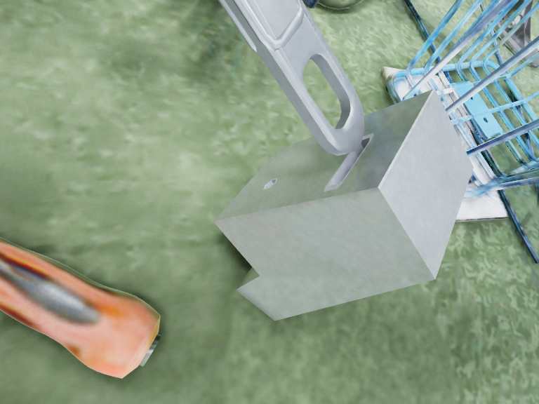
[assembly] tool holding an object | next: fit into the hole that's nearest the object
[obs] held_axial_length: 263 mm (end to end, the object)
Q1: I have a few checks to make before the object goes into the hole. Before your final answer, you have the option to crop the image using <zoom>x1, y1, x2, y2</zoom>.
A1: <zoom>230, 0, 470, 240</zoom>
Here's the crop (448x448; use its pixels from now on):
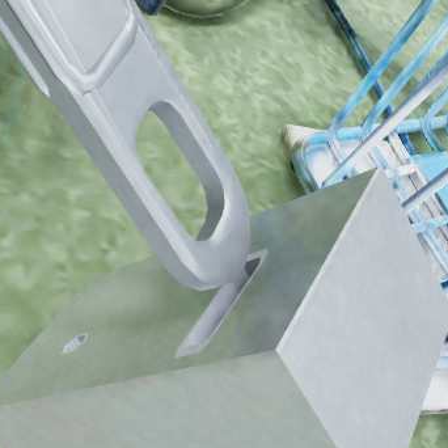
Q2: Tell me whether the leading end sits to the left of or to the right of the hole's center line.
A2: right
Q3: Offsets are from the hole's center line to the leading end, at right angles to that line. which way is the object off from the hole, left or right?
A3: right
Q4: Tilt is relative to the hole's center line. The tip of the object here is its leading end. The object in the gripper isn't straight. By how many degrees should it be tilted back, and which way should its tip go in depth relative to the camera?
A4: 8°, tip toward the camera
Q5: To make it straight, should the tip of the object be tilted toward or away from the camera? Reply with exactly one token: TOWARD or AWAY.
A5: TOWARD
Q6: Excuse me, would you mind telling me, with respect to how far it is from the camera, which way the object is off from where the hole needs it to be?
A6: Too near the camera
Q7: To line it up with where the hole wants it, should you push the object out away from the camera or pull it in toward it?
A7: Push out
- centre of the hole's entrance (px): (223, 300)
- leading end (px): (235, 270)
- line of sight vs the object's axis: 62°
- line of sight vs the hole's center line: 68°
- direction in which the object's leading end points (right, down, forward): [0.58, 0.67, 0.46]
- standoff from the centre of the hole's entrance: 4.2 mm
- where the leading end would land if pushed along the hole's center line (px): (247, 290)
